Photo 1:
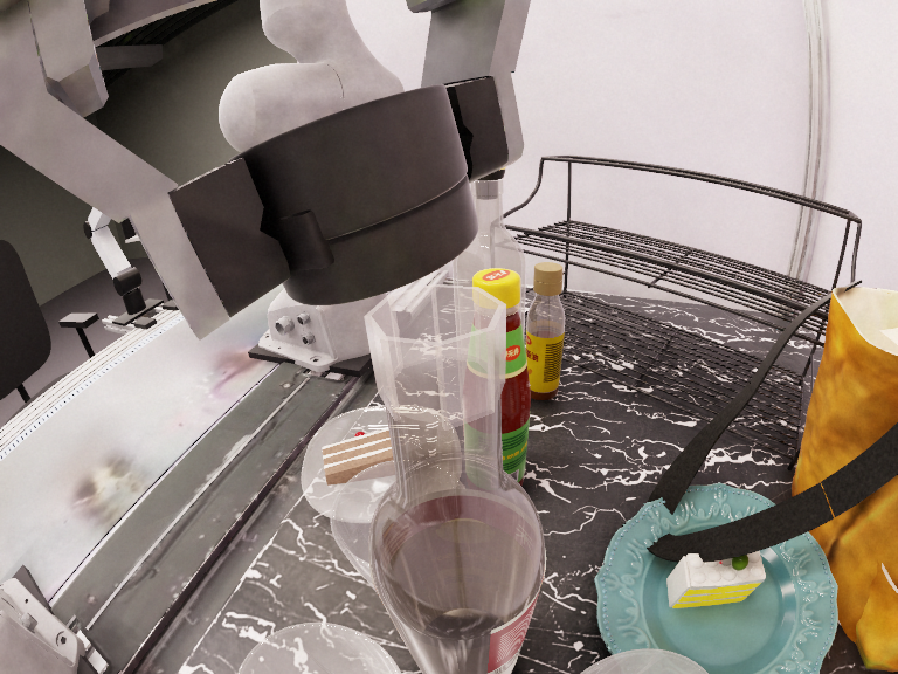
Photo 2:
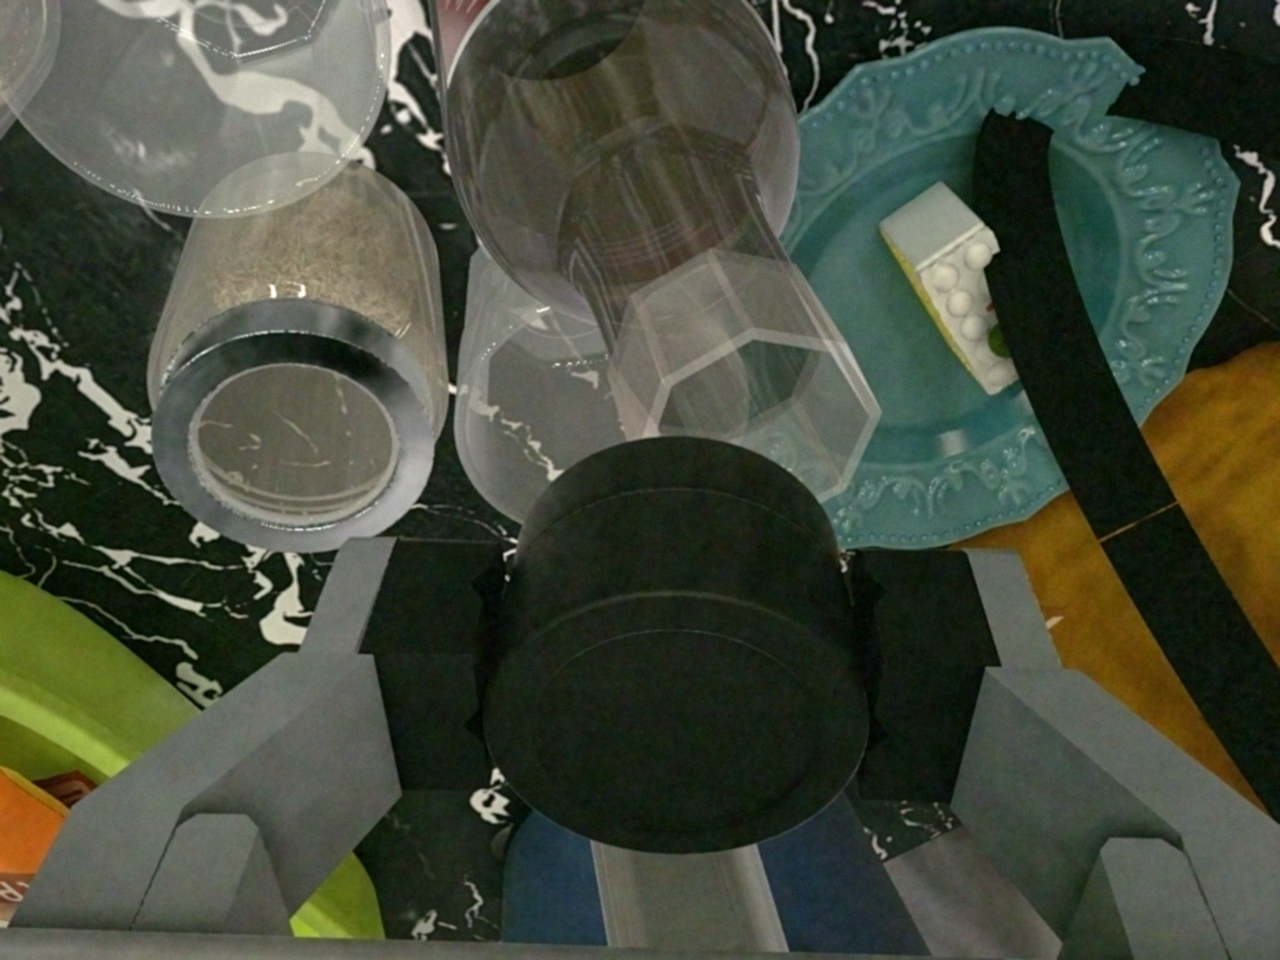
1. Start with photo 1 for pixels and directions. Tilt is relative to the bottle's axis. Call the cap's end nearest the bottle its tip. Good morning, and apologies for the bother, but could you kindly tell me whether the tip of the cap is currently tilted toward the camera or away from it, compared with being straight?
Away

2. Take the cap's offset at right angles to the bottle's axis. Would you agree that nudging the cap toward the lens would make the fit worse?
Yes

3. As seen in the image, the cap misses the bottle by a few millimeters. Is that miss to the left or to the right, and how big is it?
To the left, 8.8 mm

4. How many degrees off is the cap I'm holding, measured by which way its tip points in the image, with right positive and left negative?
11.3°

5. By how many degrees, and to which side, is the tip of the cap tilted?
11.3° to the right

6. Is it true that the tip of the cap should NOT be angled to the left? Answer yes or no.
no
